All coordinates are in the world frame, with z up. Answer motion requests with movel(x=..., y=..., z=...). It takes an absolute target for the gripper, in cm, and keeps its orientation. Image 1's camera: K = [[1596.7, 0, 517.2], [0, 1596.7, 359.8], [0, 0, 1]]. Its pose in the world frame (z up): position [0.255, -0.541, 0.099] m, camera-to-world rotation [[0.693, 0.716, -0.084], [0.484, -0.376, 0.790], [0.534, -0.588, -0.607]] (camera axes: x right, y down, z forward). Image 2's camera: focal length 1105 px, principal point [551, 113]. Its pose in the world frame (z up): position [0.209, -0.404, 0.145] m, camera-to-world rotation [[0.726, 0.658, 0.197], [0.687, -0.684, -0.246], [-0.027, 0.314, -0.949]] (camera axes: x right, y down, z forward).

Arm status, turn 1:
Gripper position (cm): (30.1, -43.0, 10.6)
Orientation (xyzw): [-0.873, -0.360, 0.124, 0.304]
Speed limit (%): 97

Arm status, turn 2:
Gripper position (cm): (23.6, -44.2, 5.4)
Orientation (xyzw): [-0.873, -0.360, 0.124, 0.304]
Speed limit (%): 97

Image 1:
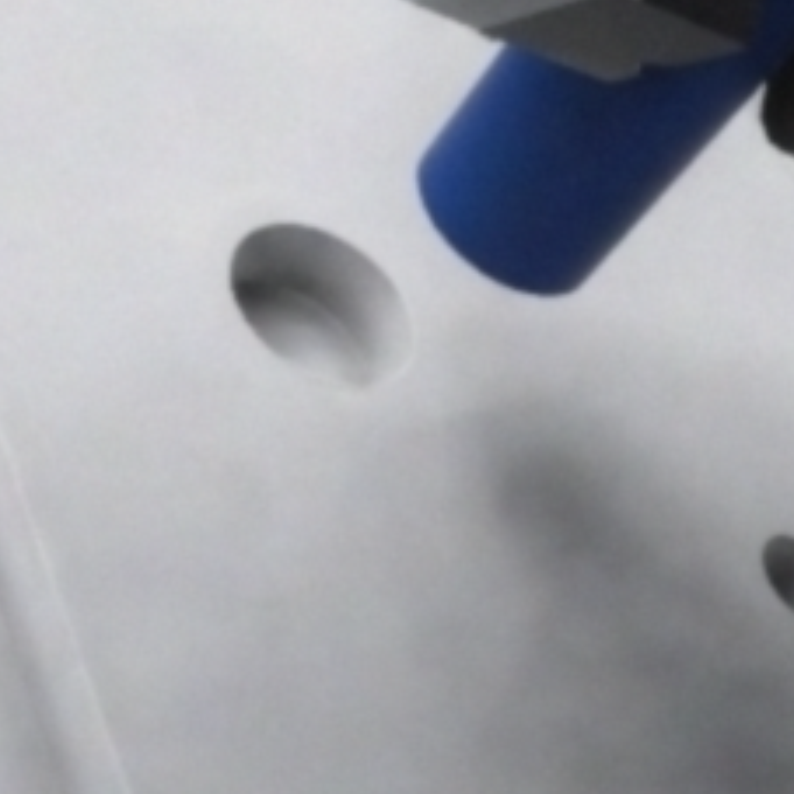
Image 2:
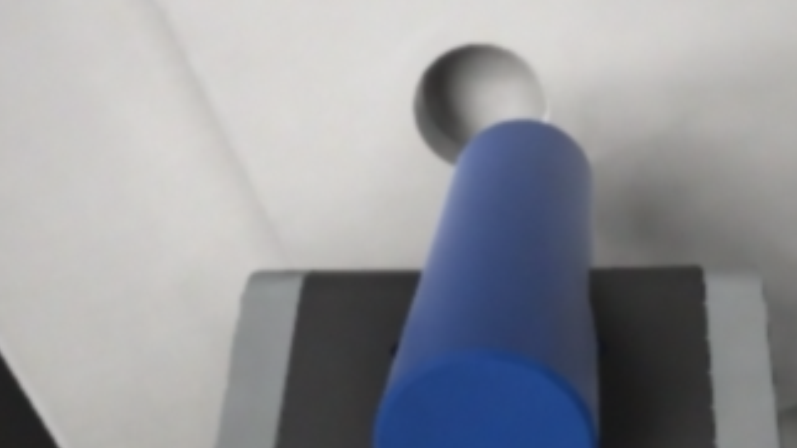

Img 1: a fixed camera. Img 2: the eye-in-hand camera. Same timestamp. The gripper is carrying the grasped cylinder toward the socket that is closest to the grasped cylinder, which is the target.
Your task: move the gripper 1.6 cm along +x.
movel(x=25.2, y=-44.2, z=5.4)
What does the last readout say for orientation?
[-0.873, -0.360, 0.124, 0.304]
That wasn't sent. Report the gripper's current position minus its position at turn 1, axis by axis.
(-6.5, -1.2, -5.2)
